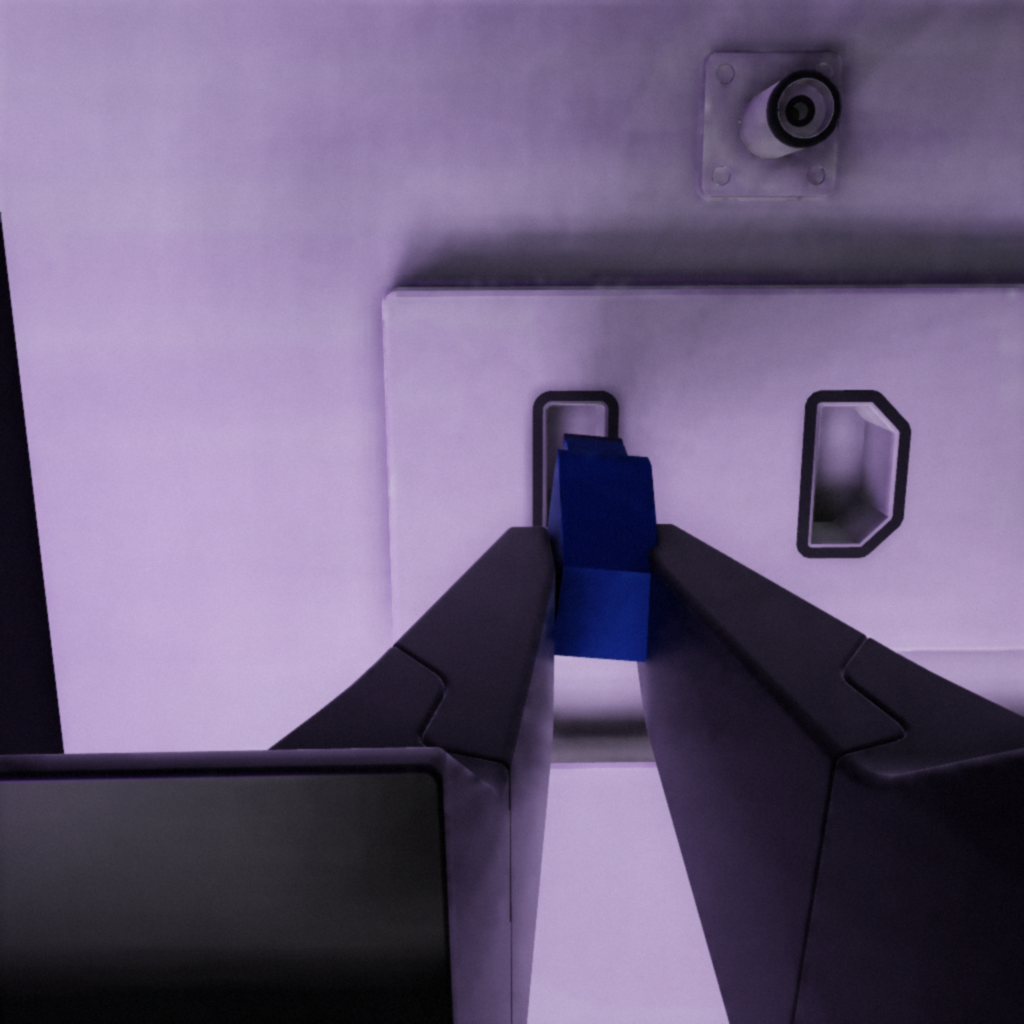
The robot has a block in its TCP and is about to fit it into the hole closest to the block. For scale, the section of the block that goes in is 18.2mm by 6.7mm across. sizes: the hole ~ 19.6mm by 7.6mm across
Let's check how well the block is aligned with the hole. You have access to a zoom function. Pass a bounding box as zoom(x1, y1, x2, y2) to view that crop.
zoom(420, 380, 730, 690)
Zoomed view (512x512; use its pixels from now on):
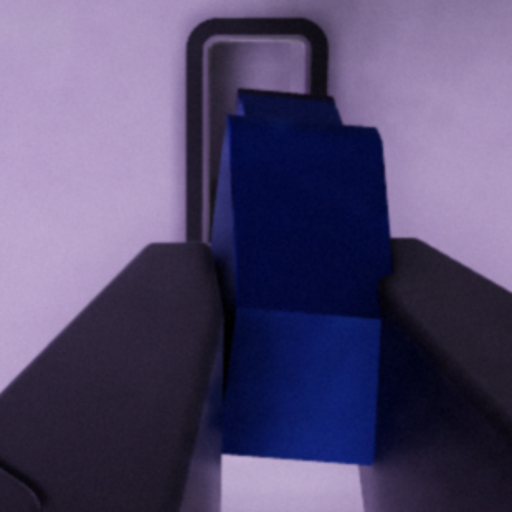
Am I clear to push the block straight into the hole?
Not yet. Tilt the block's back end 10 degrees toward the top of the picture, pivoting on its leading end. Turn it 6 degrees anticlockwise, as seen from its back end. Then push it straight in.
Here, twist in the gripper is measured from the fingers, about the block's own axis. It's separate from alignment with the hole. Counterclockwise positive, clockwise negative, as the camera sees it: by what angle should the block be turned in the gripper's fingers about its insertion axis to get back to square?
6°
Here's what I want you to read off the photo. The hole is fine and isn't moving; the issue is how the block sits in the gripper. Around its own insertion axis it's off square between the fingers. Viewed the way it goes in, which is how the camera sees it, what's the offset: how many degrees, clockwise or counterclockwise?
6 degrees clockwise
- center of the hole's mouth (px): (256, 162)
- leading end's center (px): (268, 212)
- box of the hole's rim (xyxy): [208, 40, 305, 280]
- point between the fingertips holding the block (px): (262, 319)
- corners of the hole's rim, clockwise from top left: (209, 41), (305, 40), (301, 280), (208, 280)
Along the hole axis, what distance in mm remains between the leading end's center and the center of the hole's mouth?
Hard to tell from nearly end-on: probably 13 to 28 mm. A side view would settle it.
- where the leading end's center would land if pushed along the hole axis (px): (252, 167)
